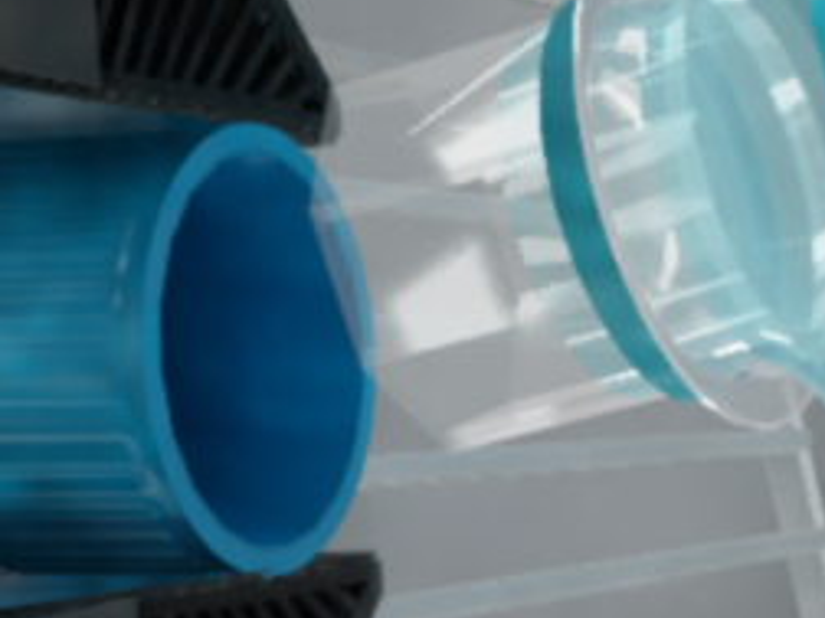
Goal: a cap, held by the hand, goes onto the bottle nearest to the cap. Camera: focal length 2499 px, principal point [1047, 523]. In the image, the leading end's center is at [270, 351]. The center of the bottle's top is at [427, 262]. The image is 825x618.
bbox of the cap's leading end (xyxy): [144, 121, 376, 577]
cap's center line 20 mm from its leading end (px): [13, 360]
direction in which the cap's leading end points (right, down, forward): [0.98, -0.02, -0.20]
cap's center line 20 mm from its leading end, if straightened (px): [36, 417]
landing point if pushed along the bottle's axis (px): [472, 294]

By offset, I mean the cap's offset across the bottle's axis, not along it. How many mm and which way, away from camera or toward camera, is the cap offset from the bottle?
5 mm away from the camera.

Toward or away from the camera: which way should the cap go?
Toward the camera

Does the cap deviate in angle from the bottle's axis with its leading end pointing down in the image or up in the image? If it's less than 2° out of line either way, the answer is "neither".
down

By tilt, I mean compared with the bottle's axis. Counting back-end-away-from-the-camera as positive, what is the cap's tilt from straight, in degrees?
-3 degrees
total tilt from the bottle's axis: 13°
